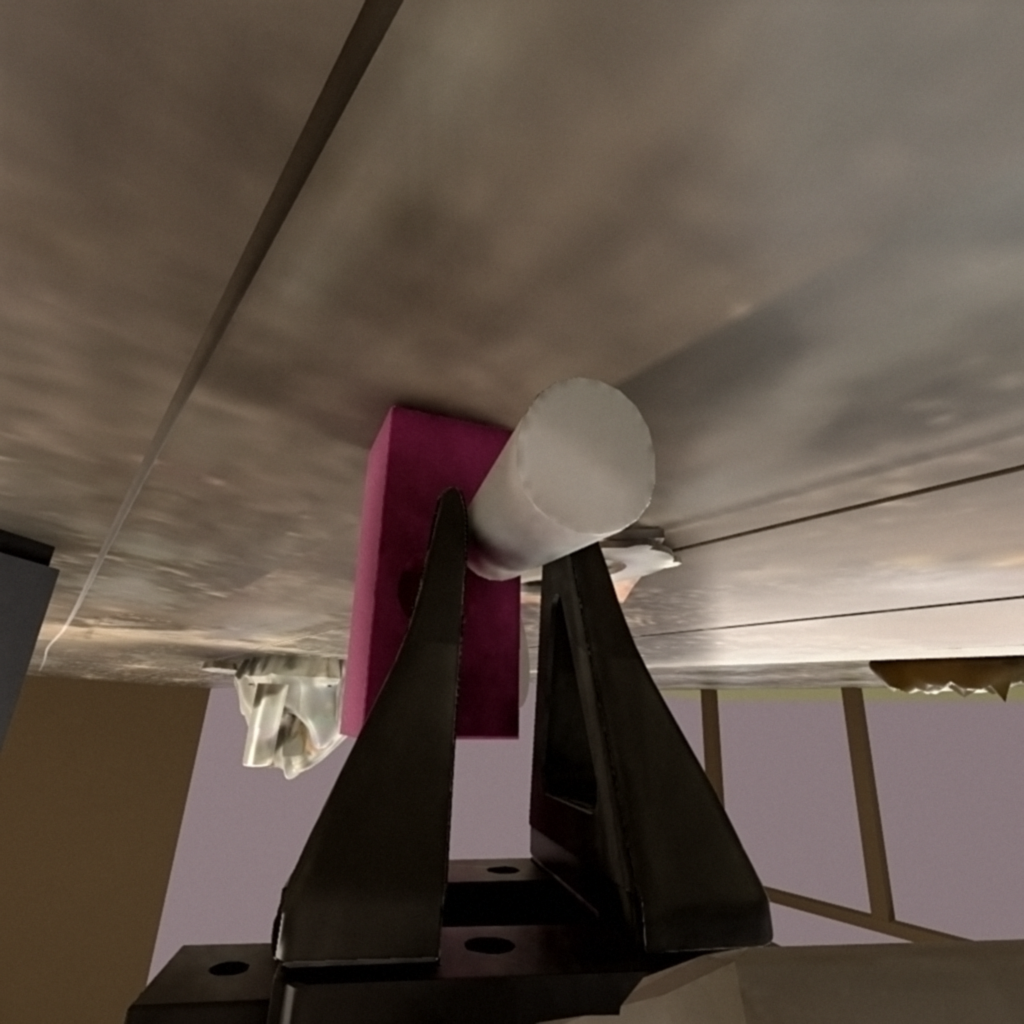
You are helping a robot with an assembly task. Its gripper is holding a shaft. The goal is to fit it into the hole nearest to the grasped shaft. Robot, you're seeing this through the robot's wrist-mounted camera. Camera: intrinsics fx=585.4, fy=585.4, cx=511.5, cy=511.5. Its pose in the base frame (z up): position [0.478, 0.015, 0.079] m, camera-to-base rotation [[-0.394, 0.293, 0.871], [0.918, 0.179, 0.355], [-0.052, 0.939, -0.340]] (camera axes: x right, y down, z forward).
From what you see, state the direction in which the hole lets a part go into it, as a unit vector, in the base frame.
[1.00, 0.00, 0.00]

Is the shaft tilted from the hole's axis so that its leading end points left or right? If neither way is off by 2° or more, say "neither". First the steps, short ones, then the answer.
Leading end at (496, 538)
50 mm back along its center line: (562, 485)
If it were straight, that would be at (613, 458)
The difference has a component of 49.3 px left
At about 5.69 px/mm, that's 49.3 / 5.69 = 8.7 mm
Its back end leans asin(8.7 / 50) = 10° that way, so its leading end points right
So: right

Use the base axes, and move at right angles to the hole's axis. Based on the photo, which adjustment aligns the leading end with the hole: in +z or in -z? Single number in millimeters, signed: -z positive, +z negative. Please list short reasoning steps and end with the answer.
Move right ≈ -8.2 mm, along [0.00, 1.00, -0.06]
Move down in the image ≈ 9.3 mm, along [0.00, 0.06, 1.00]
z: -8.2 × -0.06 + 9.3 × 1.0 = 9.8 mm
So: -9.8

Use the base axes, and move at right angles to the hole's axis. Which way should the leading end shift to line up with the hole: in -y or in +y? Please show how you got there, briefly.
Move right ≈ -8.2 mm, along [0.00, 1.00, -0.06]
Move down in the image ≈ 9.3 mm, along [0.00, 0.06, 1.00]
y: -8.2 × 1.0 + 9.3 × 0.06 = -7.6 mm
So: -y

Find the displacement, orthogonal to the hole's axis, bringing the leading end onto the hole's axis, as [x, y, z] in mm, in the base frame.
[0.0, -7.7, 9.8]

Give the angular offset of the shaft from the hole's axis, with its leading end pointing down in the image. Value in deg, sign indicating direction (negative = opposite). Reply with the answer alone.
-6

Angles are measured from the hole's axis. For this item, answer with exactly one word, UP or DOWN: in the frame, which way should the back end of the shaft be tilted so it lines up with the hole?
UP

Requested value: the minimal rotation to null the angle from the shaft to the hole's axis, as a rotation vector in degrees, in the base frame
[0, -7, -10]

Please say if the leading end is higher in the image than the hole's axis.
yes

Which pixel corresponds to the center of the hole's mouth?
(439, 589)

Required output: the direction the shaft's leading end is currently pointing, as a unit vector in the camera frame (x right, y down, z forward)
[-0.23, 0.20, 0.95]

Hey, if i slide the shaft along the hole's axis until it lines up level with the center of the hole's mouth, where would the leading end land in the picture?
(471, 556)

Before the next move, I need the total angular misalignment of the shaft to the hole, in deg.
12
